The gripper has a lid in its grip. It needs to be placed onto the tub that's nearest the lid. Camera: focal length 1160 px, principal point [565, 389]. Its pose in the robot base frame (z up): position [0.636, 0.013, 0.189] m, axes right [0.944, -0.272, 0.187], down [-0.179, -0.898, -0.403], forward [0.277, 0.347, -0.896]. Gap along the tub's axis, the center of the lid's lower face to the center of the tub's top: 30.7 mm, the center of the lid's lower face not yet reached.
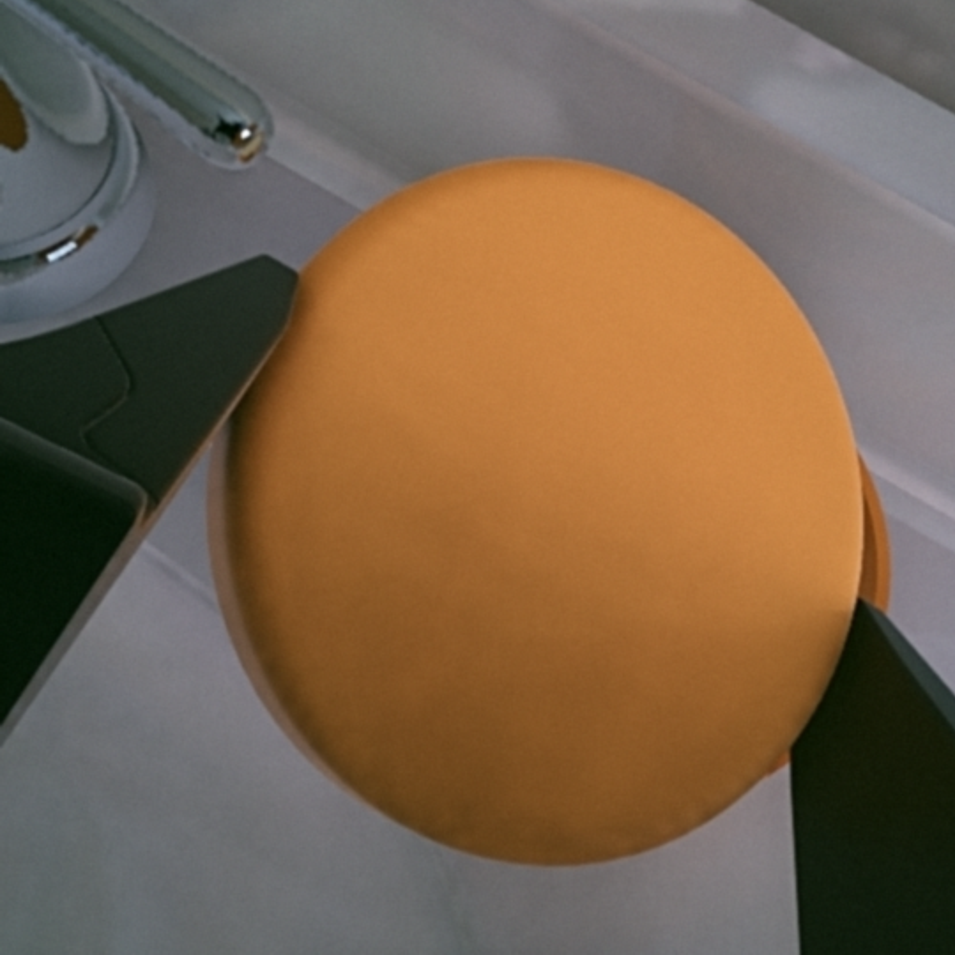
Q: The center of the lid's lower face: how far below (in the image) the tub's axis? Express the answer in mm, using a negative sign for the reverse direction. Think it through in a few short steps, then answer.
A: Bottom at [543, 502], tub at [666, 531]
Gap along the axis ≈ 30.7 mm
Pushed straight on, it lands at [505, 573]
Its miss has a component of 50.7 px toward the bottom of the picture
Scale that way ≈ 7.03 px/mm
Offset = 50.7 / 7.03 = 7.2 mm
Answer: 7.2
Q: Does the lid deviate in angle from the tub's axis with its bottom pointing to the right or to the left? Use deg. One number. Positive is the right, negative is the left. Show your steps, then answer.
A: Bottom at [543, 502]
10 mm back along its center line: [585, 494]
If it were straight, that would be at [559, 471]
The difference has a component of 26.6 px to the right
At about 9.49 px/mm, that's 26.6 / 9.49 = 2.8 mm
Its top leans asin(2.8 / 10) = 16° that way, so its bottom points to the left
Answer: -16
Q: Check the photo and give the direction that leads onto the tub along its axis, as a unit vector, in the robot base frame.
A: [0.00, 0.00, -1.00]
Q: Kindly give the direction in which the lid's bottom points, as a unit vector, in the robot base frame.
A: [-0.21, 0.28, -0.94]
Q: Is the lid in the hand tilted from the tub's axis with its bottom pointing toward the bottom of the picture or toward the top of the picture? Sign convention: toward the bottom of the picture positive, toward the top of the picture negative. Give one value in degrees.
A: -12
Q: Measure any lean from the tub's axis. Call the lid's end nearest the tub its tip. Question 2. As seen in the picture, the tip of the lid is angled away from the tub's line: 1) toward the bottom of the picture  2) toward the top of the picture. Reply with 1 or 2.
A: 2
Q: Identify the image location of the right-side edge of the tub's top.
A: [891, 544]
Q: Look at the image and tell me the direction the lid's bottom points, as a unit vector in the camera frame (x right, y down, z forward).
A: [-0.45, 0.16, 0.88]
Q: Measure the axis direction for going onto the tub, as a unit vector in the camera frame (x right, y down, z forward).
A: [-0.19, 0.40, 0.90]
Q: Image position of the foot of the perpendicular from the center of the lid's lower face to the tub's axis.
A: [736, 455]
